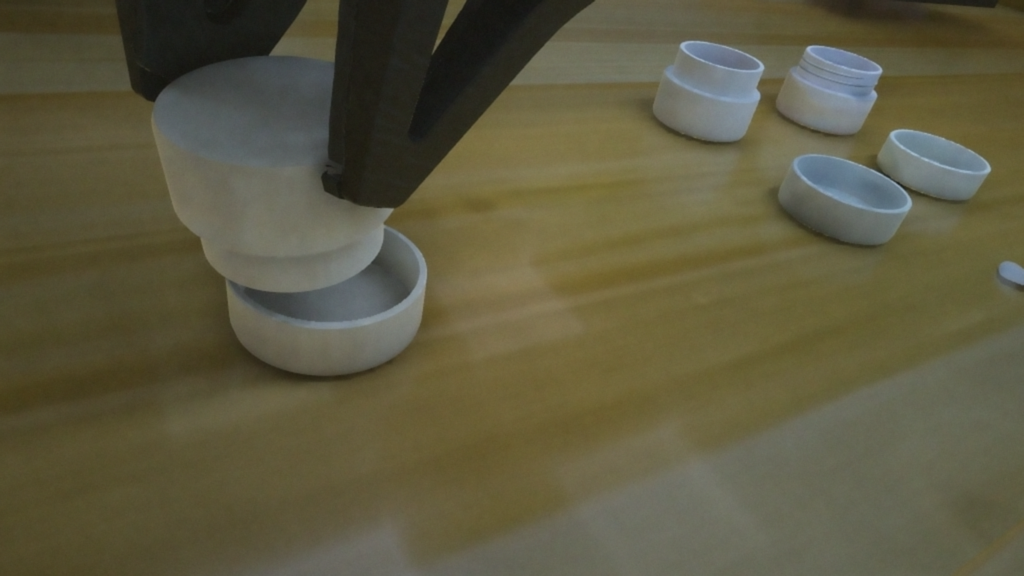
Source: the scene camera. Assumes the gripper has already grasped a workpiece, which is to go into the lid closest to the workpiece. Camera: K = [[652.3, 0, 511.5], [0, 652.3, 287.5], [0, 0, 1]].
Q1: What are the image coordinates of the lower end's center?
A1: (296, 233)
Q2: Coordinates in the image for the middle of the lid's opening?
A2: (330, 263)
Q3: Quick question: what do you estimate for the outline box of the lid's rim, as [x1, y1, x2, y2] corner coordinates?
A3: [234, 216, 420, 322]
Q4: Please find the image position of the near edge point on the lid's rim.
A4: (332, 322)
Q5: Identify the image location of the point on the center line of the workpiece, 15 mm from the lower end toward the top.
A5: (286, 156)
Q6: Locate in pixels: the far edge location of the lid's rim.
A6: (328, 215)
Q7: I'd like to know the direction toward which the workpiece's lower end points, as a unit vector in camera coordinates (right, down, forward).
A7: [-0.13, 0.73, 0.67]
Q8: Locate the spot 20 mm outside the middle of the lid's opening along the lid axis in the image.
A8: (331, 159)
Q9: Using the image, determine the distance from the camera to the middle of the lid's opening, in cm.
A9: 11.8 cm
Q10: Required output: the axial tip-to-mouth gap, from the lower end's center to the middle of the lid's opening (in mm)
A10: 5.0
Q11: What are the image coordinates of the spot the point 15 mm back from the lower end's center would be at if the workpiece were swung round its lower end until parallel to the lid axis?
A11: (294, 152)
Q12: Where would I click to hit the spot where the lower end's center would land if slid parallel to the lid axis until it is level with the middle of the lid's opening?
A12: (296, 258)
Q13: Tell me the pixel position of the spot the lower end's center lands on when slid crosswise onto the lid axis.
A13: (330, 239)
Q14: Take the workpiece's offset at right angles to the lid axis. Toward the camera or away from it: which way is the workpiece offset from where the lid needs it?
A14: Away
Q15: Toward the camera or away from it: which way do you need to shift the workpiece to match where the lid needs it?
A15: Toward
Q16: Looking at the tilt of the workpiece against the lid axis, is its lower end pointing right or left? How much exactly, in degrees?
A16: 4° right
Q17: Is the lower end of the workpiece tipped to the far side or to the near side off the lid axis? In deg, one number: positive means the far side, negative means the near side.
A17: 5
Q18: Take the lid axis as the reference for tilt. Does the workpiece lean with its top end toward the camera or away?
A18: toward
